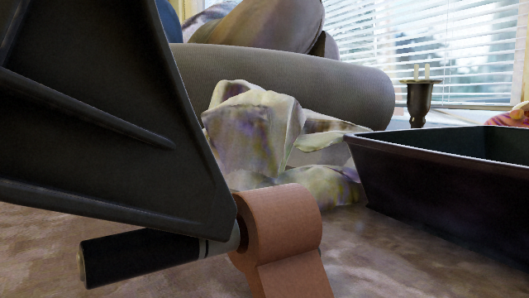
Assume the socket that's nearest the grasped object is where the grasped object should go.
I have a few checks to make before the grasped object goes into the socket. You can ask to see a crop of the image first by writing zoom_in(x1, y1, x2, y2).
zoom_in(50, 48, 300, 298)
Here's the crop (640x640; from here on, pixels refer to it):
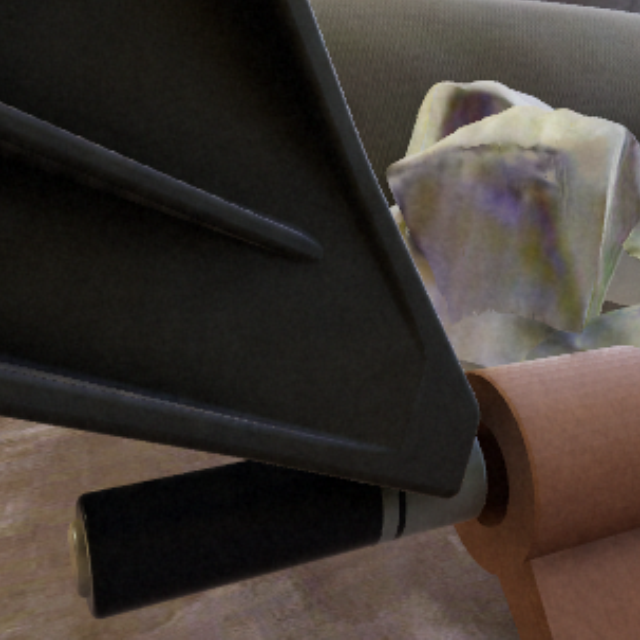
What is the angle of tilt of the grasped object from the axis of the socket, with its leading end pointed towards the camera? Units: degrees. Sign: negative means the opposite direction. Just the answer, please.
0.2
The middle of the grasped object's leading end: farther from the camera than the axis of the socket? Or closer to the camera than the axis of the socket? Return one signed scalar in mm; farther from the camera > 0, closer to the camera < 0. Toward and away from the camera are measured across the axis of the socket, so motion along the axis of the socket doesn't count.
-2.3
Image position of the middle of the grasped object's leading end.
[471, 465]
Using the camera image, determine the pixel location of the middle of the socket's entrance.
[481, 473]
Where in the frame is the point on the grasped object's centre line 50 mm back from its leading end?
[80, 559]
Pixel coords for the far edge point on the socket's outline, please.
[458, 478]
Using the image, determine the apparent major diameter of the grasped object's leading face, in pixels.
101 px
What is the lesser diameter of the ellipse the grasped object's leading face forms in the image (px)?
43 px
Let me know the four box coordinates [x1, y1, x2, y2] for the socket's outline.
[456, 419, 509, 528]
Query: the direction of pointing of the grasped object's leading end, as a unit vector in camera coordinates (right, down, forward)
[0.84, -0.09, 0.54]
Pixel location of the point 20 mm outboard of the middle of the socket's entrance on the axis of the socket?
[349, 504]
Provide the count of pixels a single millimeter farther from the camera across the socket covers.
3.1
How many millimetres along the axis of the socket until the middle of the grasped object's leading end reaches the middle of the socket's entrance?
2.4 mm
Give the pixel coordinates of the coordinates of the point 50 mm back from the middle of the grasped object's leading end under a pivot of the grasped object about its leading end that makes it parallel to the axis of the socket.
[79, 554]
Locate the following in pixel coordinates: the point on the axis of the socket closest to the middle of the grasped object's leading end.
[466, 477]
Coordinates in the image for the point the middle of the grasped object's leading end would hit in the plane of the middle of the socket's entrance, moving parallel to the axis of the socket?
[486, 462]
